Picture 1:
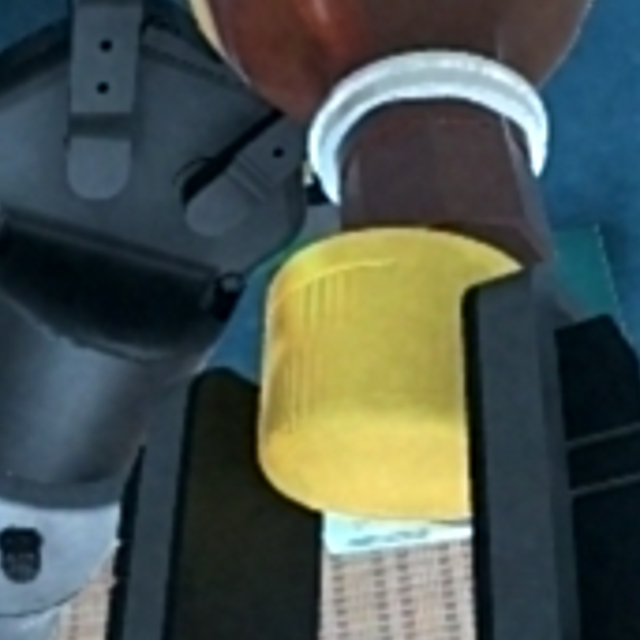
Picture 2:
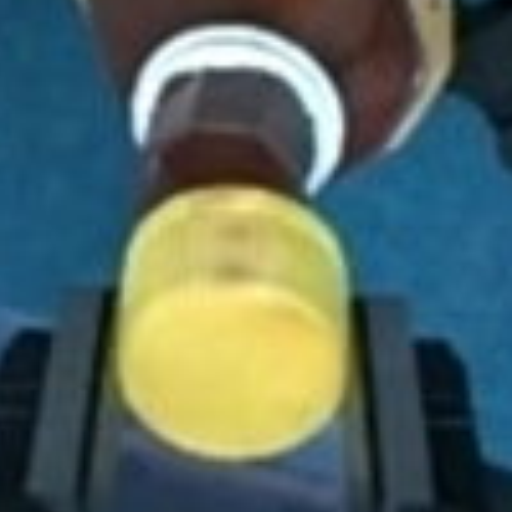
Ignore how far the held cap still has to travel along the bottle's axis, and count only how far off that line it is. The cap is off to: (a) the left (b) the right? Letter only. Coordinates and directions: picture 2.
b
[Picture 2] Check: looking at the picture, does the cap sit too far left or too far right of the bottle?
Too far right
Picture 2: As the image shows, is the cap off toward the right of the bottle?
Yes
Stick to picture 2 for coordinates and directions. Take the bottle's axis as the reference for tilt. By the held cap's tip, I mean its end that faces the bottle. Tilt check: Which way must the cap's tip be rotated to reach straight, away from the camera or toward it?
The tip must be rotated 4° away from the camera.
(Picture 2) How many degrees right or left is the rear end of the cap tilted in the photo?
5° right.
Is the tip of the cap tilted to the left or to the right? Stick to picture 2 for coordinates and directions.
The tip is tilted to the left.
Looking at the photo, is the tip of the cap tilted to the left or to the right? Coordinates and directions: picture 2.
To the left.
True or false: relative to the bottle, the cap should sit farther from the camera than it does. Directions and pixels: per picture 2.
False
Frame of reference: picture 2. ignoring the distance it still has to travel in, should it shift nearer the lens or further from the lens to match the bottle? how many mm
nearer the lens, 7.5 mm
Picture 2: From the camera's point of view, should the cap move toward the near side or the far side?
Toward the near side.
